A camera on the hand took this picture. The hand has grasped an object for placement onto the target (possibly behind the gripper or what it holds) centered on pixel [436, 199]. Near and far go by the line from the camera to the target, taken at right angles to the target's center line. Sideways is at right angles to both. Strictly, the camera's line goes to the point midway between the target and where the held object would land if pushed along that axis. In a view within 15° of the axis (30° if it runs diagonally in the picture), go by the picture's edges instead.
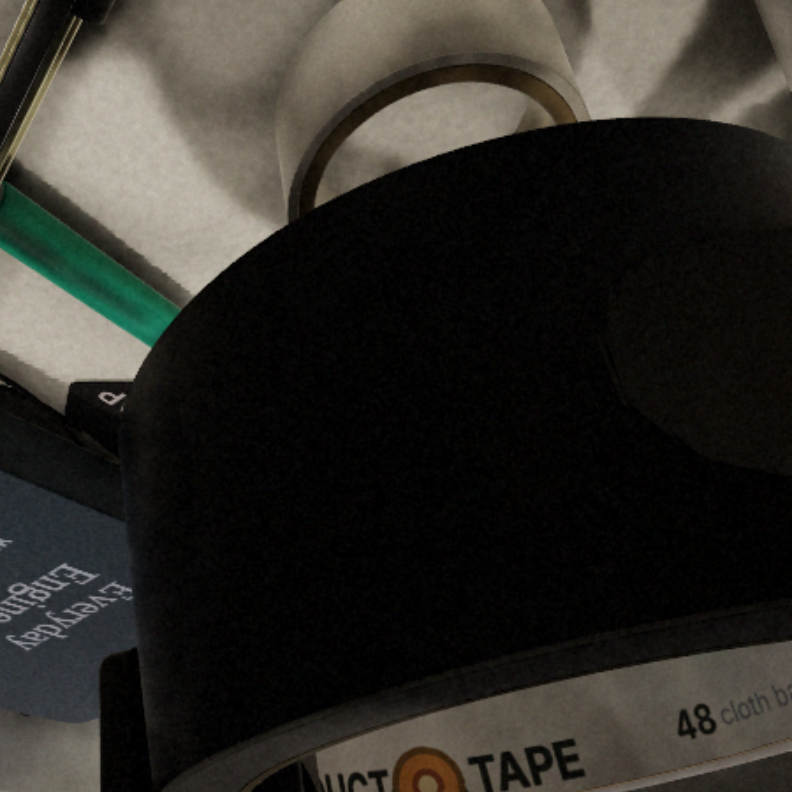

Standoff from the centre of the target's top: 0.0403 m
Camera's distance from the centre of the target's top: 15.5 cm
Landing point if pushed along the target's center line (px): (415, 210)
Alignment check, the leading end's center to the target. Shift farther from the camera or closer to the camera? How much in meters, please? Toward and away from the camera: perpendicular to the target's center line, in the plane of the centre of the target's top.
Closer, 0.0008 m
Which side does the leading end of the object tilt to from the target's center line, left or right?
Left
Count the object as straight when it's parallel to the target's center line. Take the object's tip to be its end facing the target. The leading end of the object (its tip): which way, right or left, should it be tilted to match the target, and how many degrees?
Right, 3°
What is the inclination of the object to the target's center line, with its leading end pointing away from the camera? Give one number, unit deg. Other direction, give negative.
-4
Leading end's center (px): (462, 412)
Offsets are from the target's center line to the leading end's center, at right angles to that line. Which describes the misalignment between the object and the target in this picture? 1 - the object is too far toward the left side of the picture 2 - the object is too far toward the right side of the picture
1
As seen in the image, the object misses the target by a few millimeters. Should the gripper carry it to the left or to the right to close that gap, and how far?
To the right, 3.5 mm
